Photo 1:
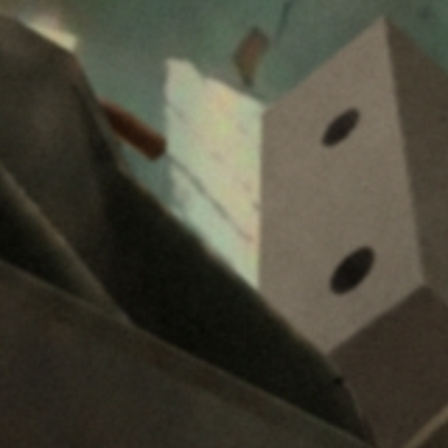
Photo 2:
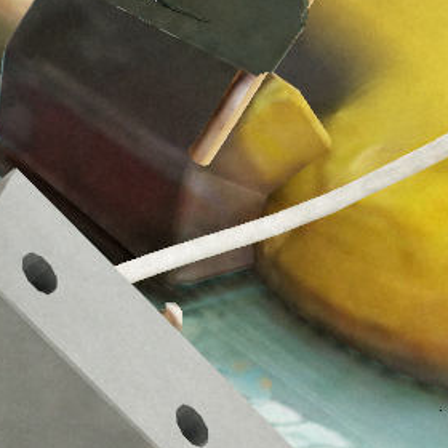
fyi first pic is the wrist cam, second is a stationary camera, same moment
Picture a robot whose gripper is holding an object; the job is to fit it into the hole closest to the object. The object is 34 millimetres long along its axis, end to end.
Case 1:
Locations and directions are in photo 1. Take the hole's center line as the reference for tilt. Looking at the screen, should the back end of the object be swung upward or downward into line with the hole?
upward
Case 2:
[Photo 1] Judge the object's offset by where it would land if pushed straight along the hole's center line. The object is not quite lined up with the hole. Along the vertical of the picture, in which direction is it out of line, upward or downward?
Downward
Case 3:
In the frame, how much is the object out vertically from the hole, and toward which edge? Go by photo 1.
4.8 mm, toward the bottom edge
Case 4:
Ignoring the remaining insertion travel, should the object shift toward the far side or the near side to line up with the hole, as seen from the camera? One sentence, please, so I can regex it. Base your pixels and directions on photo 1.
It should shift toward the near side.
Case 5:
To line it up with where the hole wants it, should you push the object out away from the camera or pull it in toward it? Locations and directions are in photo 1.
Pull in
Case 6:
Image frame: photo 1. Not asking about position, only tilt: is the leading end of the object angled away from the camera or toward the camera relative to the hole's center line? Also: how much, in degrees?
14° away
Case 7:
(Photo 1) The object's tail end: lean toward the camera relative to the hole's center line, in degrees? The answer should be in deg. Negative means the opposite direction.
14
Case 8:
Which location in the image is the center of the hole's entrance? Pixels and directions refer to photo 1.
(352, 270)
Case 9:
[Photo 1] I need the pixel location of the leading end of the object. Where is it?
(158, 149)
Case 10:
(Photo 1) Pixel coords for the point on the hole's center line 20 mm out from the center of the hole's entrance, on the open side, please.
(241, 172)
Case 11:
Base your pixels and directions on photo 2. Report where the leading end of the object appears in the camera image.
(198, 158)
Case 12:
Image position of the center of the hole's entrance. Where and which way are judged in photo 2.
(39, 273)
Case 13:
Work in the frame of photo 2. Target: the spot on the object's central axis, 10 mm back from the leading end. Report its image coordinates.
(232, 104)
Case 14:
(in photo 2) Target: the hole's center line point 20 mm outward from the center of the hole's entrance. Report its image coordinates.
(134, 198)
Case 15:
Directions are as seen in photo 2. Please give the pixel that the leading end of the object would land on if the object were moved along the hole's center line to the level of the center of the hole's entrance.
(64, 263)
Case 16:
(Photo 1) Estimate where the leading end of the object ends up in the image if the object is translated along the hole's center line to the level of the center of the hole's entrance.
(312, 285)
